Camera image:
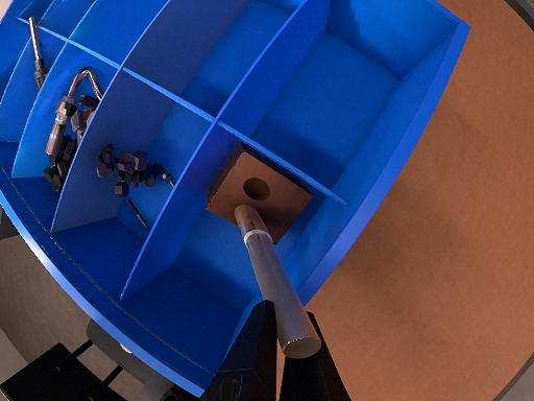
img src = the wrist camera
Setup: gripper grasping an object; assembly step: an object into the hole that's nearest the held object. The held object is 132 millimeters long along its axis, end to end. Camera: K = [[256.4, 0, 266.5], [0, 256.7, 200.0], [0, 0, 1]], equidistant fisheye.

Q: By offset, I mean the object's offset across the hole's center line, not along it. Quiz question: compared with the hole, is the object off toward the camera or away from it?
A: Away from it

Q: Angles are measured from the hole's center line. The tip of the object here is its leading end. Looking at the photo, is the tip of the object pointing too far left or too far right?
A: It's pointing too far left.

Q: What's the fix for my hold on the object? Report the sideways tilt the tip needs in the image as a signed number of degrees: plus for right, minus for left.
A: 4°

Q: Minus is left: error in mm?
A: -14.5 mm

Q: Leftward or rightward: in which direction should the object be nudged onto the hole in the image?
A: Rightward

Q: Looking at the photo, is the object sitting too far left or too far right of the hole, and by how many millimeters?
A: Too far left, 14.5 mm
